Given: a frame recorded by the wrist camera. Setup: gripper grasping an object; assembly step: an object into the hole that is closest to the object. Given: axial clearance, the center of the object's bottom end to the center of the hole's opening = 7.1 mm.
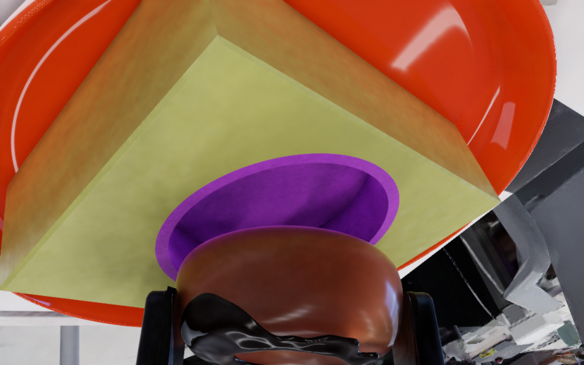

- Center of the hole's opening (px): [282, 237]
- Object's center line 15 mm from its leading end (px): [288, 315]
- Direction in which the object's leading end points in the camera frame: [0.02, -0.87, 0.50]
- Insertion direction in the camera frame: [-0.25, -0.78, 0.58]
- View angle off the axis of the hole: 60°
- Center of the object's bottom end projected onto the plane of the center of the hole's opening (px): [283, 241]
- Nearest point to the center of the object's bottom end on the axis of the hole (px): [288, 258]

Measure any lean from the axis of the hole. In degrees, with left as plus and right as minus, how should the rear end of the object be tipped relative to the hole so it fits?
-16°

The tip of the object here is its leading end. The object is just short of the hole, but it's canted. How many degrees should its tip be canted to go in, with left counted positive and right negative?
+16°

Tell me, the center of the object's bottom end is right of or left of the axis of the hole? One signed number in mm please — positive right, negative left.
0

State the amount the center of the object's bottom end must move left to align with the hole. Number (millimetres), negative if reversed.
0

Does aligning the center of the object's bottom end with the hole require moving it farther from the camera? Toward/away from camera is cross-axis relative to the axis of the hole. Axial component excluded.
No

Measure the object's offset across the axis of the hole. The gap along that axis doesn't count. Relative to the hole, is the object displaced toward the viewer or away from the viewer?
Away from the viewer

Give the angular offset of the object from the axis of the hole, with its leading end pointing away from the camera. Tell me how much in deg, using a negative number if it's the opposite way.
-5

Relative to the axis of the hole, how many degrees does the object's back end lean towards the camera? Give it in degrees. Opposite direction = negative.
-5
